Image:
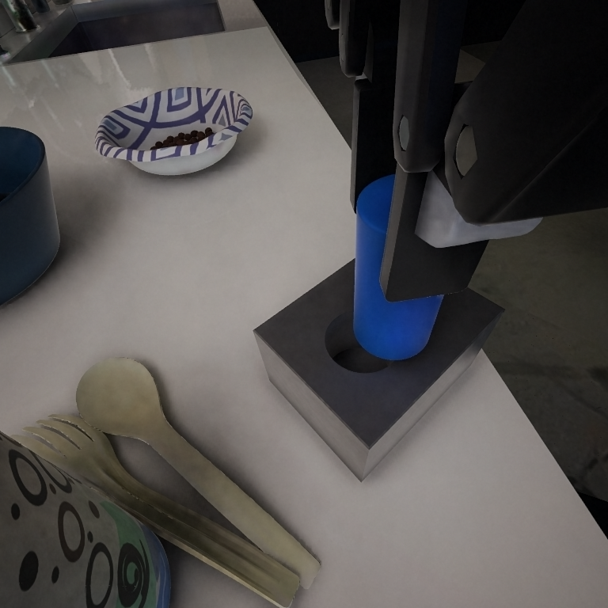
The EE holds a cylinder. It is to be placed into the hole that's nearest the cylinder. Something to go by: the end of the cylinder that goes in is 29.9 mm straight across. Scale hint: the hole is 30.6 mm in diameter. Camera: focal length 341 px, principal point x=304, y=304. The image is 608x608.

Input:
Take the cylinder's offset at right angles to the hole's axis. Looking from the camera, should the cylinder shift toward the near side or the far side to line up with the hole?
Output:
Near side
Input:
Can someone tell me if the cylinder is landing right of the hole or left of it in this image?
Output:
It's landing right of it.
